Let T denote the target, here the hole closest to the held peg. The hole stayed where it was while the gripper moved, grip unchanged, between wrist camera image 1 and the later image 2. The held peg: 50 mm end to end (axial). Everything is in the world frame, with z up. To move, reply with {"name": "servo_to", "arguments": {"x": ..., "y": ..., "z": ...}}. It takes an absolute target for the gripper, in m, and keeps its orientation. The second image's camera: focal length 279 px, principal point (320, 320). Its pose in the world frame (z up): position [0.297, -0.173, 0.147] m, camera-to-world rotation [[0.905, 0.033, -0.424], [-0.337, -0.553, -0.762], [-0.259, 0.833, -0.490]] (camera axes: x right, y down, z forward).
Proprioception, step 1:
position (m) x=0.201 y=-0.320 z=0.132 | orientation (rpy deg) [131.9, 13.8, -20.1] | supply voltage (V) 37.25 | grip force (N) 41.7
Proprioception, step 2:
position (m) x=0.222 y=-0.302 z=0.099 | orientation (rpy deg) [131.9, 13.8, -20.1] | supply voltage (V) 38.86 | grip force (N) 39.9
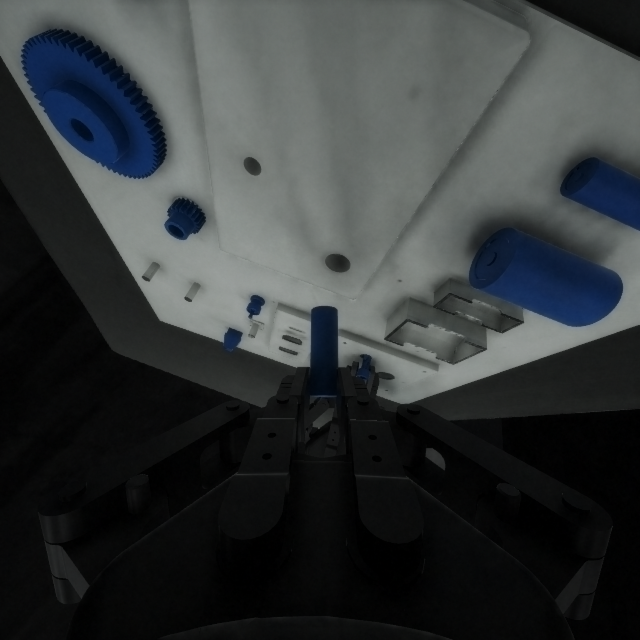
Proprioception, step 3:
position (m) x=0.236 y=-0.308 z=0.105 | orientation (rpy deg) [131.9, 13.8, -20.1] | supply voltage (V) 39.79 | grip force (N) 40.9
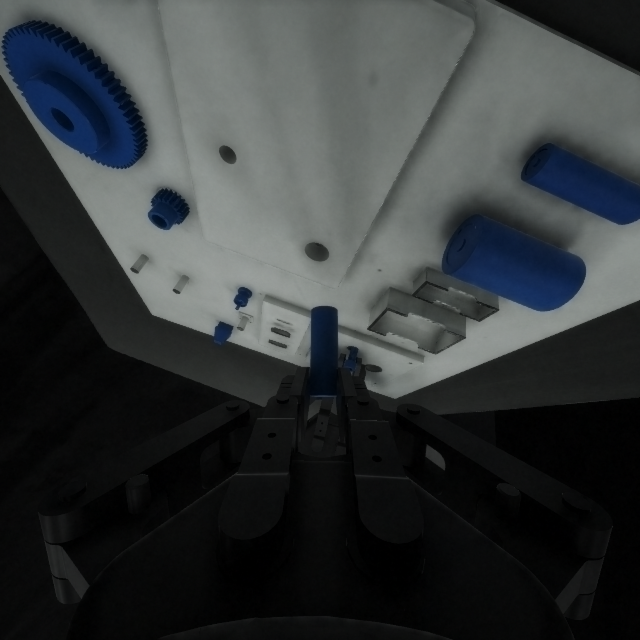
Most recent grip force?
40.9 N

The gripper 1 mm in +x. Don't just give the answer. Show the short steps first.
Now at x=0.236 y=-0.308 z=0.105
Move by x=0.001 y=0.000 z=0.000
x: 0.236 + 0.001 = 0.237
y: -0.308 + 0.000 = -0.308
z: 0.105 + 0.000 = 0.105
So: {"name": "servo_to", "arguments": {"x": 0.237, "y": -0.308, "z": 0.105}}
